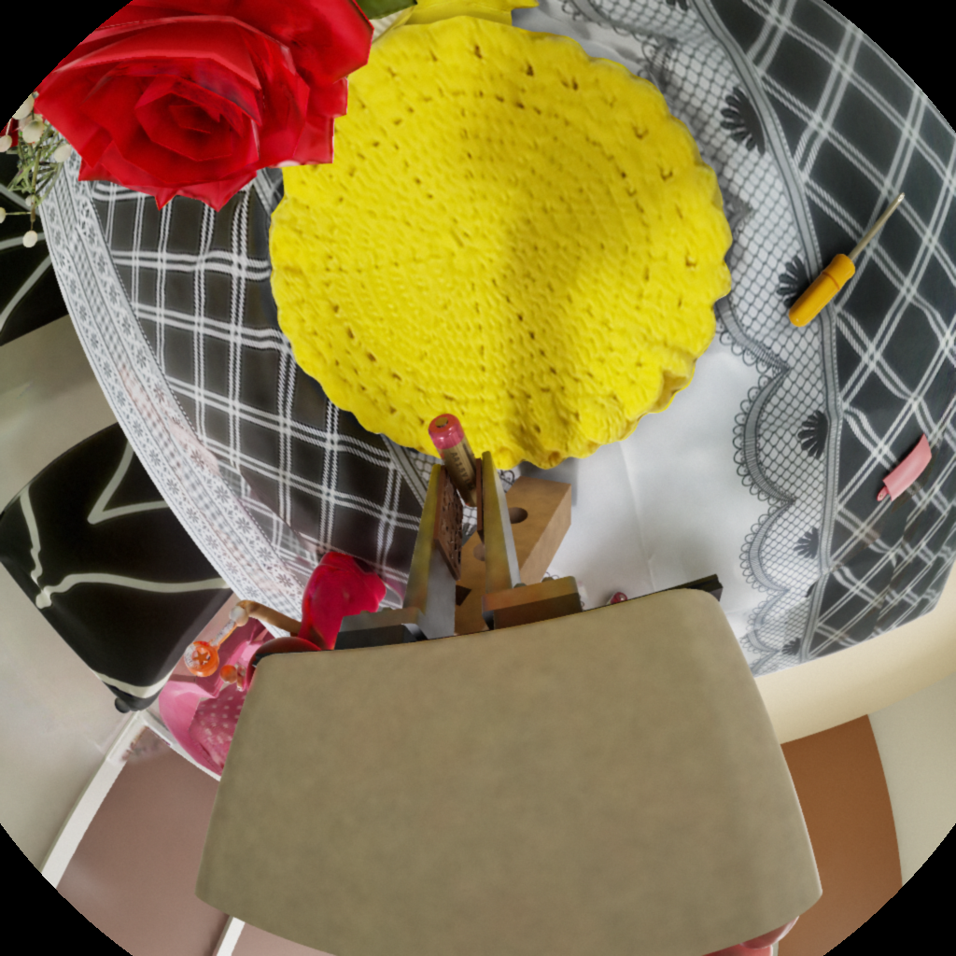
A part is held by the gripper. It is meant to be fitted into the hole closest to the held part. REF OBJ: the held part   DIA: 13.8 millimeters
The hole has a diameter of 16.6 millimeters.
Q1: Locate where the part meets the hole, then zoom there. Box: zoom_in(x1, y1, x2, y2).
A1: zoom_in(380, 360, 610, 590)
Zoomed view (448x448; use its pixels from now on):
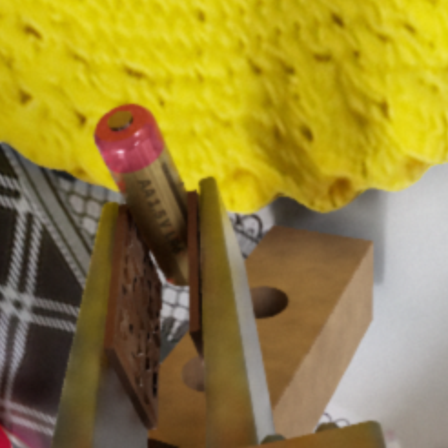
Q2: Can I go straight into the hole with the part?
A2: No. Tilt the part's back end 11° right and 17° away from the camera, pivoting on its leading end. Shift the part 2 mm right. Then push it straight in.
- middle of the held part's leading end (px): (189, 266)
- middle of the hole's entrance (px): (210, 371)
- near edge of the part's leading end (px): (194, 287)
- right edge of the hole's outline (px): (240, 367)
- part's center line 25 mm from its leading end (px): (157, 199)
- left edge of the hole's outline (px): (180, 375)
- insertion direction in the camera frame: [0.12, 0.86, 0.50]
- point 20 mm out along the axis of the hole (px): (202, 313)
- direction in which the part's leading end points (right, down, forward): [0.29, 0.64, 0.71]
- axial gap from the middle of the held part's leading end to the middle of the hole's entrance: 36 mm
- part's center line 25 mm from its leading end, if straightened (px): (176, 176)
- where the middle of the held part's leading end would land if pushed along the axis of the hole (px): (205, 374)
